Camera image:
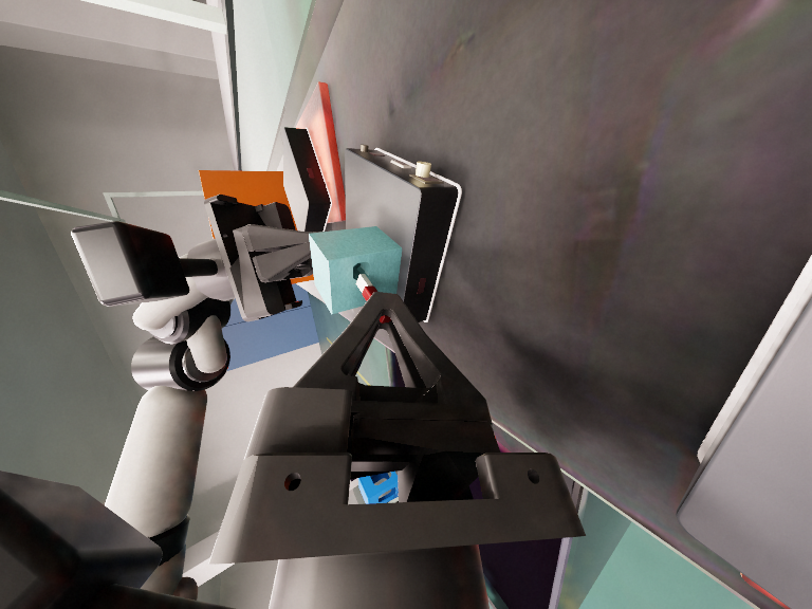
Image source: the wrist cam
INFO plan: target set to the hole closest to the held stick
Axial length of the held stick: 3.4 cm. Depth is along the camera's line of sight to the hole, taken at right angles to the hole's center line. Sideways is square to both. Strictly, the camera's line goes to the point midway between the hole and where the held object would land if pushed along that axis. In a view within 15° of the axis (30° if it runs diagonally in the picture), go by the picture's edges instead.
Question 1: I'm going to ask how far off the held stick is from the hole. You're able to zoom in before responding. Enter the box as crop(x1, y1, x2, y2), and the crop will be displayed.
crop(310, 230, 420, 340)
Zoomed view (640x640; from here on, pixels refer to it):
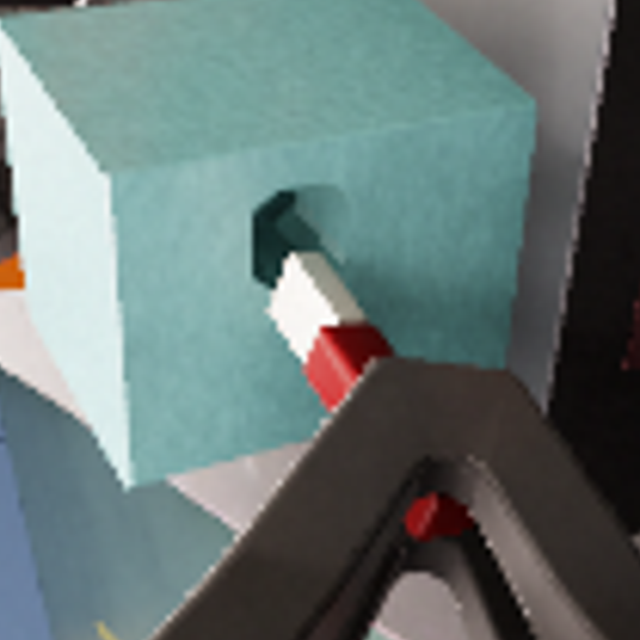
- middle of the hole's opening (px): [300, 237]
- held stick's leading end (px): [293, 281]
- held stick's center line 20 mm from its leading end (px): [384, 413]
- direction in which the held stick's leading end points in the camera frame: [-0.53, -0.69, 0.49]
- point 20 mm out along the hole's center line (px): [388, 343]
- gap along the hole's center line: 1.2 mm
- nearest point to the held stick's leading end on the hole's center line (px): [305, 243]
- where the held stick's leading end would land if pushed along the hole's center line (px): [289, 275]
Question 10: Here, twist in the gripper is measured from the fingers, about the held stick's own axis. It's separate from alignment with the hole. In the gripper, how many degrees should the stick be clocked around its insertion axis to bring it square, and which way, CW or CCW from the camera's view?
14° CCW
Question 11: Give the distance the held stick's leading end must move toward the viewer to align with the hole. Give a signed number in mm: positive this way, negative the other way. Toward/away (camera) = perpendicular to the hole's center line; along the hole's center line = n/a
2.9
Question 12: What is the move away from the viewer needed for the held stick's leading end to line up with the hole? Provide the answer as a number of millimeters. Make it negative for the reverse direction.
-2.9
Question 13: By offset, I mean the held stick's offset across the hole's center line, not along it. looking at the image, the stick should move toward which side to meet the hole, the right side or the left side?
the right side
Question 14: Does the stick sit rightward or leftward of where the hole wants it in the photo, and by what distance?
Leftward, 3.4 mm
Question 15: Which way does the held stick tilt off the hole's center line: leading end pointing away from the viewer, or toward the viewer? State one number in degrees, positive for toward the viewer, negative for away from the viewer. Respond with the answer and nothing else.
9
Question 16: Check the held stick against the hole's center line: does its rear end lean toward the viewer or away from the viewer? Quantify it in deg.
9° away
